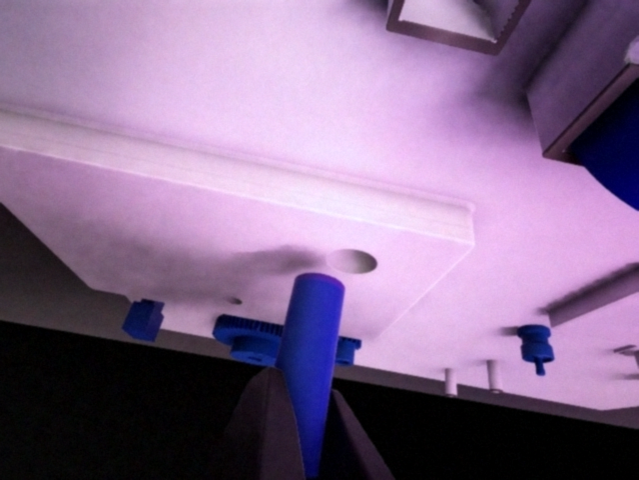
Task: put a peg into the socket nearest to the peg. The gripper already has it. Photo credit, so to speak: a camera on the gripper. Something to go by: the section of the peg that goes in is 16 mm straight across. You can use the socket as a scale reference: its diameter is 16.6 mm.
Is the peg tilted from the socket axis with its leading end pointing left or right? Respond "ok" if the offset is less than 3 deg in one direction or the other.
ok
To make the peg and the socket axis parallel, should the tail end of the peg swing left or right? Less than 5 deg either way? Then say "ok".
ok
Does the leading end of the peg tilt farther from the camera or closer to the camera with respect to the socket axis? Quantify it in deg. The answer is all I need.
0 deg
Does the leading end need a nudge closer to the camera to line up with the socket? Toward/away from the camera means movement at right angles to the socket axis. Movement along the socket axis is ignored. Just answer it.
No
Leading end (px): (320, 283)
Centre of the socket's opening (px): (351, 262)
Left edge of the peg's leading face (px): (294, 279)
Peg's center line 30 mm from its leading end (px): (300, 385)
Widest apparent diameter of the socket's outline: 51 px
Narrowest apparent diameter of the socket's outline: 24 px
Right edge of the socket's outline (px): (376, 266)
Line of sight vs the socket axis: 61 deg
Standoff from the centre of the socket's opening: 1.09 cm
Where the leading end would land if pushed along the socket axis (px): (324, 253)
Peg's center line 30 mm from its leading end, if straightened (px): (303, 386)
